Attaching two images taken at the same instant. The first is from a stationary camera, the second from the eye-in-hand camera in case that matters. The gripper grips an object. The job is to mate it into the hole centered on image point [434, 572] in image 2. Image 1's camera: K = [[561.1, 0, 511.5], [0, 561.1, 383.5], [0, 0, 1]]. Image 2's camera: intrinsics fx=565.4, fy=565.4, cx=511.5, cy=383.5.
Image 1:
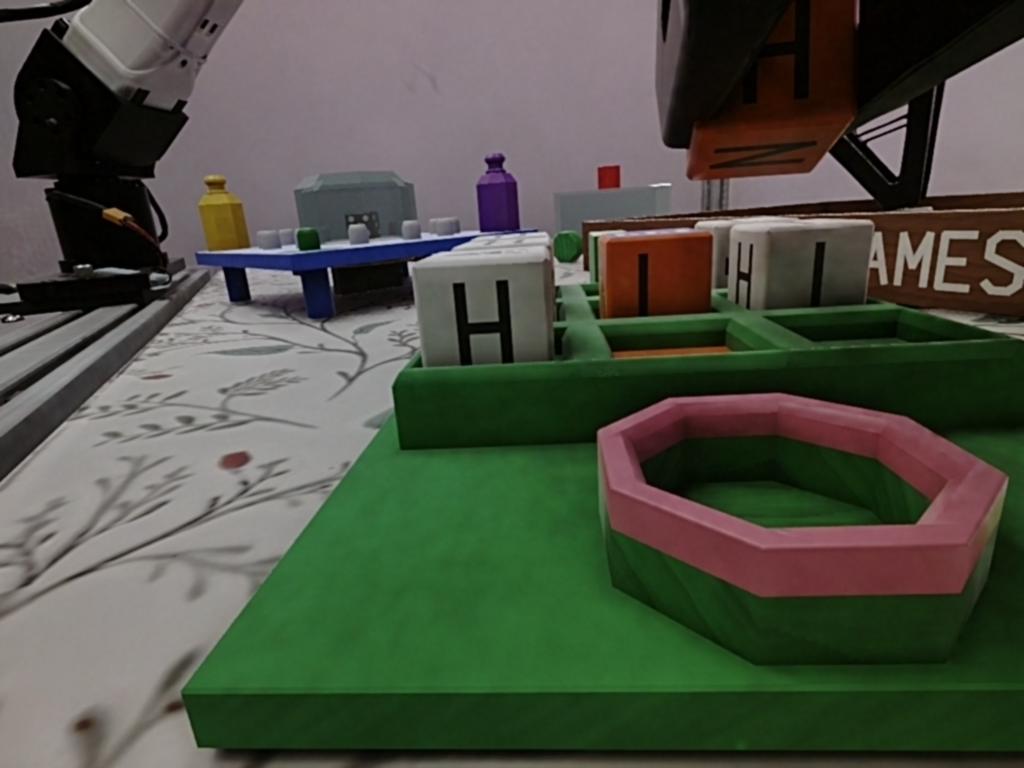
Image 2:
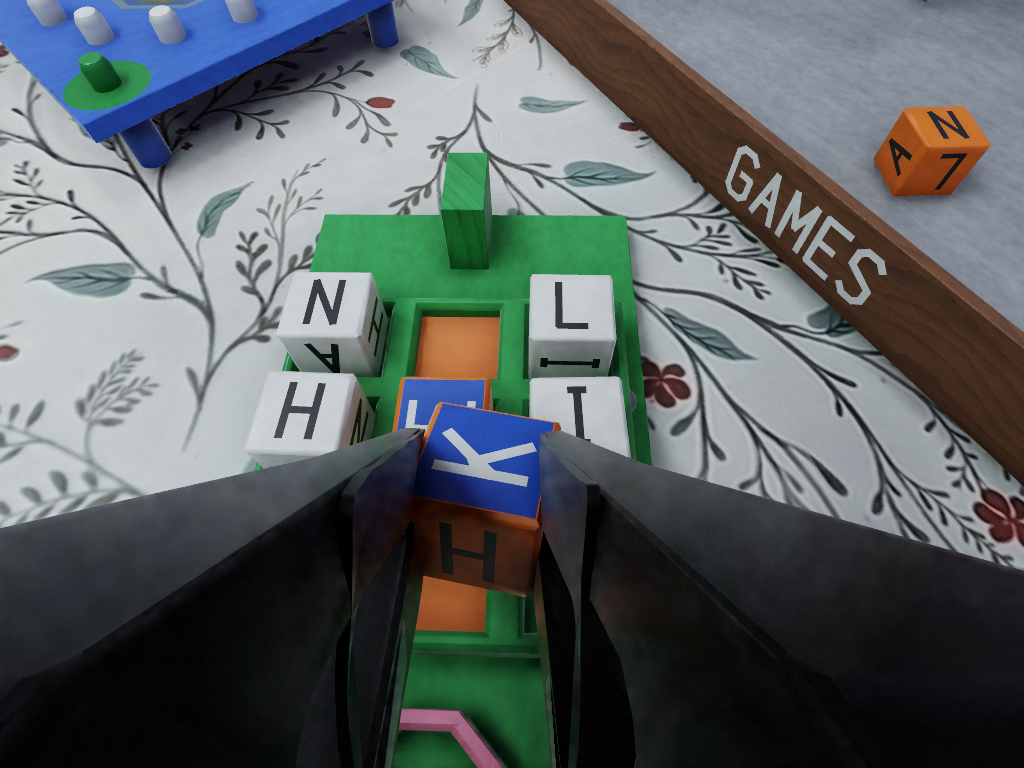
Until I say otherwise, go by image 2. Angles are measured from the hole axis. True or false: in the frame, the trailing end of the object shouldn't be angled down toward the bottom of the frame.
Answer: False
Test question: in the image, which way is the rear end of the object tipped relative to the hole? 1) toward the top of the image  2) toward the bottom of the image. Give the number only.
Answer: 1
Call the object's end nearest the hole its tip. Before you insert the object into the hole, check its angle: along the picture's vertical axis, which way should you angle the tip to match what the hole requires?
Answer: Up
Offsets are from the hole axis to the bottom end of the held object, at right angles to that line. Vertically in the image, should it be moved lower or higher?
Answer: Lower
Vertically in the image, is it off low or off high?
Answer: High
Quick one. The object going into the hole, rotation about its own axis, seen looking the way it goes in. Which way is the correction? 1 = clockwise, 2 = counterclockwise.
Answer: 2
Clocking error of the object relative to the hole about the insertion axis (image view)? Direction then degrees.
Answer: CW 9.7 deg
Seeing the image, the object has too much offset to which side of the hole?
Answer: The right
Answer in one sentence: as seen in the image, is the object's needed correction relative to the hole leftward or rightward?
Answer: Its needed correction is leftward.
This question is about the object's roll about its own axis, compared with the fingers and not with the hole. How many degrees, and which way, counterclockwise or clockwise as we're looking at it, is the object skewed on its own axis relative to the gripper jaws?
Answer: 11.9 degrees clockwise
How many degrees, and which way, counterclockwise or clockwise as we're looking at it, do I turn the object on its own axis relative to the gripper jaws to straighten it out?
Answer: 11.9 degrees counterclockwise
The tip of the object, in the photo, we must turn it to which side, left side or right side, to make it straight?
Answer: right
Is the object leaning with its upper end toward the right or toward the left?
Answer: Its upper end is leaning toward the right.
